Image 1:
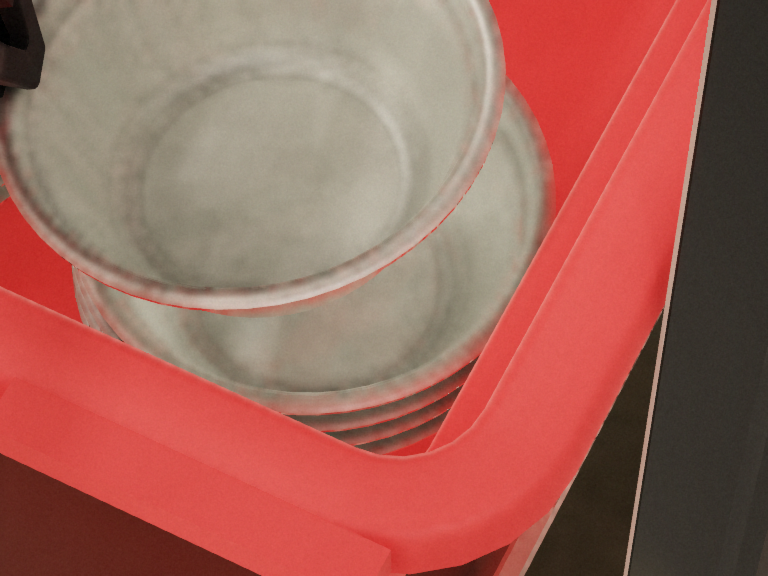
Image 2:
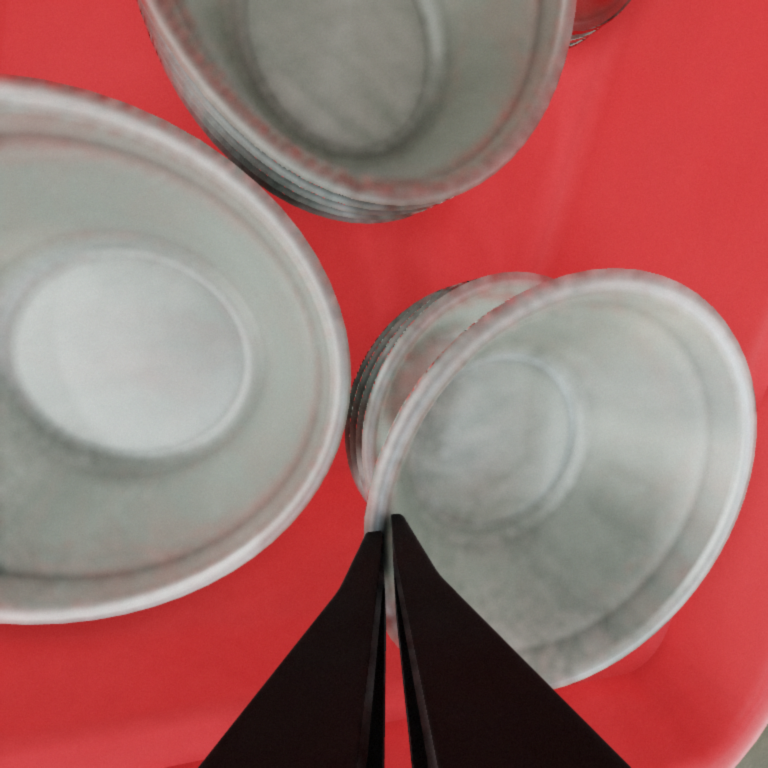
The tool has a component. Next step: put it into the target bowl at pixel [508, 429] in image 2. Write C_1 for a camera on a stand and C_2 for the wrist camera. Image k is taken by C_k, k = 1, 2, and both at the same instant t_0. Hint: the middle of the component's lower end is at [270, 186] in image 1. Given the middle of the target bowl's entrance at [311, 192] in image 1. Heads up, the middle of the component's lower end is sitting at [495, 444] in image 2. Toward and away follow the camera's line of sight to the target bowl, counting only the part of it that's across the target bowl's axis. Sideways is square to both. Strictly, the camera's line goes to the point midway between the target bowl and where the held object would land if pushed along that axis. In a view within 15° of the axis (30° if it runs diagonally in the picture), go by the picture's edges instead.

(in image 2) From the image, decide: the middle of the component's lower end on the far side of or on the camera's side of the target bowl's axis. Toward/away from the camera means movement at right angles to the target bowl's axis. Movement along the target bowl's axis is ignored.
Camera's side
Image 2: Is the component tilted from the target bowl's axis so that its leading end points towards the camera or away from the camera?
Away
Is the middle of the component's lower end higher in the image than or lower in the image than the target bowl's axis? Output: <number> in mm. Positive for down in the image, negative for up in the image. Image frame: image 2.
9
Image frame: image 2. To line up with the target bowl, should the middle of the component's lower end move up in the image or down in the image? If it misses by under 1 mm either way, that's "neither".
Up
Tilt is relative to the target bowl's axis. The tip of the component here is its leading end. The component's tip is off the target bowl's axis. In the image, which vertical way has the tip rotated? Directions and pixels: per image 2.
Up
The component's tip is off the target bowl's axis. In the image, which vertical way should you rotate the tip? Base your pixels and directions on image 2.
Down
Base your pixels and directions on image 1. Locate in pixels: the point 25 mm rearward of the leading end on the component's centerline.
[259, 140]
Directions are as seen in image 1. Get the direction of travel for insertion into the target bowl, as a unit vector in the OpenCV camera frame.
[0.01, 0.48, 0.87]
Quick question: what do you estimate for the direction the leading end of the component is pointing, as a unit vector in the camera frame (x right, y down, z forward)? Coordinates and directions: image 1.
[0.09, 0.51, 0.86]
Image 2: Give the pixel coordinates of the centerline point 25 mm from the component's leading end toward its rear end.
[529, 467]
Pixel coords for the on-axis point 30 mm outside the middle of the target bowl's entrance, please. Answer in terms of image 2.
[555, 453]
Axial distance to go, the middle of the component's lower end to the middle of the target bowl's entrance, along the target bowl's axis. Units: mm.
6 mm
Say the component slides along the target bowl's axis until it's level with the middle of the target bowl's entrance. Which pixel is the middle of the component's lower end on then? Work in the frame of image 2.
[487, 439]
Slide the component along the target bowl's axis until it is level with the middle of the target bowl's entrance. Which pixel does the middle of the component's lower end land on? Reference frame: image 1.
[271, 196]
